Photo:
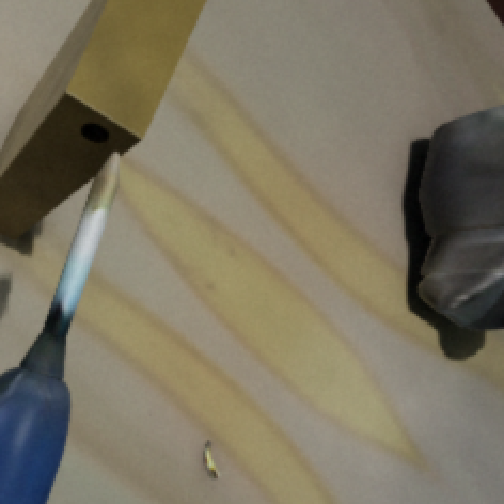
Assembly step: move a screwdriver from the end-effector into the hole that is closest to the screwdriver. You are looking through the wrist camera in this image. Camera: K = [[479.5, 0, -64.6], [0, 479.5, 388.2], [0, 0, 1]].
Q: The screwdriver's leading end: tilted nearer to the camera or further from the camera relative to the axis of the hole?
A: nearer
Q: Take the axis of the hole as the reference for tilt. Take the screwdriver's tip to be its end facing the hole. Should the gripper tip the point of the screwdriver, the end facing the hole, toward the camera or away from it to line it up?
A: Away from it
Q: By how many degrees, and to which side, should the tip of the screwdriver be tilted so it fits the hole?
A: 7° to the right
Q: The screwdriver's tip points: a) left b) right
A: a
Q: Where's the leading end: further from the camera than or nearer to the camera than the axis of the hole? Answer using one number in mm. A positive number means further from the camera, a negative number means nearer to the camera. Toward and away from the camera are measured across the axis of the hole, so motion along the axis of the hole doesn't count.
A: -8
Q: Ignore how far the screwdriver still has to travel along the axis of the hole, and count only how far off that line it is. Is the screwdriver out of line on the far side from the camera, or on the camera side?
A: On the camera side, 8 mm.
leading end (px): (116, 153)
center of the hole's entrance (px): (94, 133)
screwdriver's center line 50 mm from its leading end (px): (45, 374)
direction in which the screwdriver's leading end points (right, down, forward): [0.28, -0.95, -0.11]
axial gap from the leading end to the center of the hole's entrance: 8 mm
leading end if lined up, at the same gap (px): (81, 162)
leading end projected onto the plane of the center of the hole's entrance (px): (130, 121)
